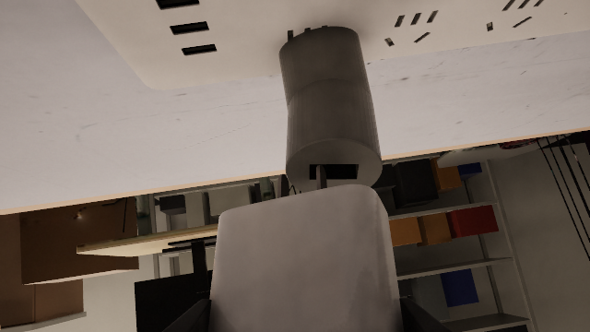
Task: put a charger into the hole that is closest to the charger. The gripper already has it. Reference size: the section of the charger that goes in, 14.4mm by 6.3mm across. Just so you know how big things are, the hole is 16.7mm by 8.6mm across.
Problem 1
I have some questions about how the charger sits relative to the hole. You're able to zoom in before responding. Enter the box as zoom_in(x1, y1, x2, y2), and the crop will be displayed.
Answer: zoom_in(160, 62, 430, 332)
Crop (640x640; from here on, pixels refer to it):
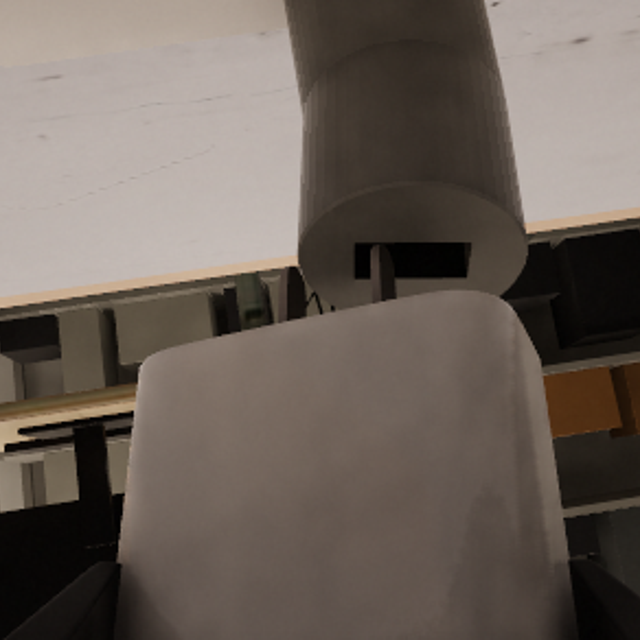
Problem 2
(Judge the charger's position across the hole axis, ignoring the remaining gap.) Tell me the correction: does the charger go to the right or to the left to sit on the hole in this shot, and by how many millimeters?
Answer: To the right, 10.5 millimeters
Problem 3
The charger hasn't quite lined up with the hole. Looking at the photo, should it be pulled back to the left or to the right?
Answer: It should be pulled back to the right.
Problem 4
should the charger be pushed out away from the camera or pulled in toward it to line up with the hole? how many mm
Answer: pushed out away from the camera, 6.9 mm
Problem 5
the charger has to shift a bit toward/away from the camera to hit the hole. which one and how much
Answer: away, 6.9 mm
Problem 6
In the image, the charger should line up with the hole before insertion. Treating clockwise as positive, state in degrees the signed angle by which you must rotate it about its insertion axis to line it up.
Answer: +21°
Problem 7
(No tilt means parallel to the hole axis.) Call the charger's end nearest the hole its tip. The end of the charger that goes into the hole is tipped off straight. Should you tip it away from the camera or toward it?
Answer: away
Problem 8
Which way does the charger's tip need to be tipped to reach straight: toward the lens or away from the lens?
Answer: Away from the lens, by 5°.
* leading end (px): x=337, y=258
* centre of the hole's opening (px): x=411, y=261
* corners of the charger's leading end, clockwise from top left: x=281, y=260, x=379, y=237, x=393, y=256, x=297, y=279
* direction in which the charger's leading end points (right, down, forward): [0.00, -0.83, 0.56]
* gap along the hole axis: 4.6 mm
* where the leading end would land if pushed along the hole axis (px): x=337, y=232
